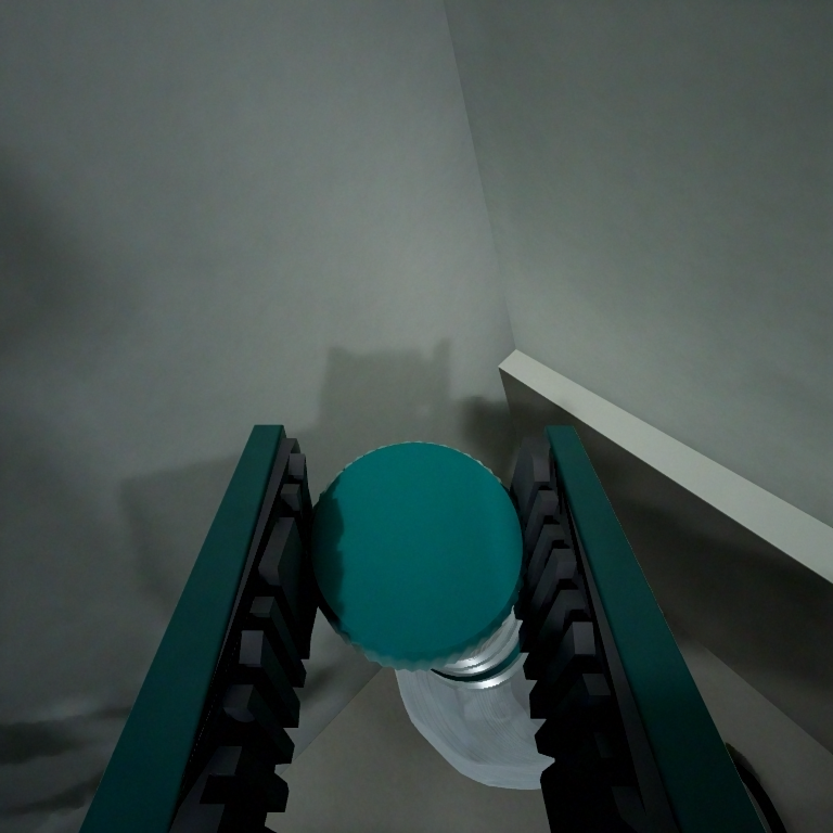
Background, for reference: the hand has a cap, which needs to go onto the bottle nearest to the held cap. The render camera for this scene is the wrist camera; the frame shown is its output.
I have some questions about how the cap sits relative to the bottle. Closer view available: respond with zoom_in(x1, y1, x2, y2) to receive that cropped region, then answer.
zoom_in(320, 440, 620, 740)
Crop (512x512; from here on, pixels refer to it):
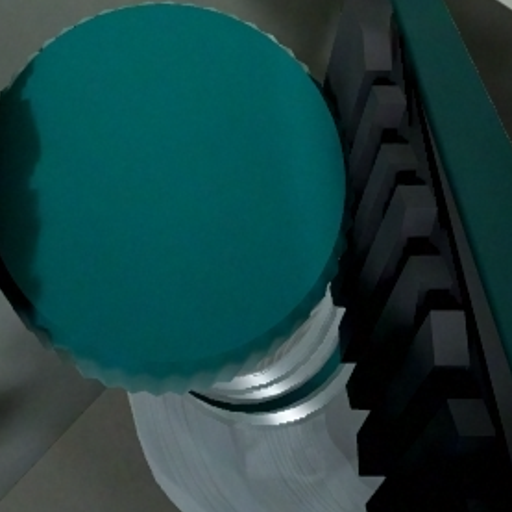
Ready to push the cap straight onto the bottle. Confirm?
Not yet. Swing the cap's rear end 19° to the left, pivoting on its leading end. Then slide it straight on.
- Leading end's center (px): [162, 202]
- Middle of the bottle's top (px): [223, 261]
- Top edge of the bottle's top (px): [219, 147]
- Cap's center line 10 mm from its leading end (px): [164, 168]
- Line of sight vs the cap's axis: 16°
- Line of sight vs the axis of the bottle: 19°
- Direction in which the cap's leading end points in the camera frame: [-0.02, 0.55, 0.84]
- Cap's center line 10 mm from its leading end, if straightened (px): [125, 168]
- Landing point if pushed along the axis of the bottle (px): [227, 261]
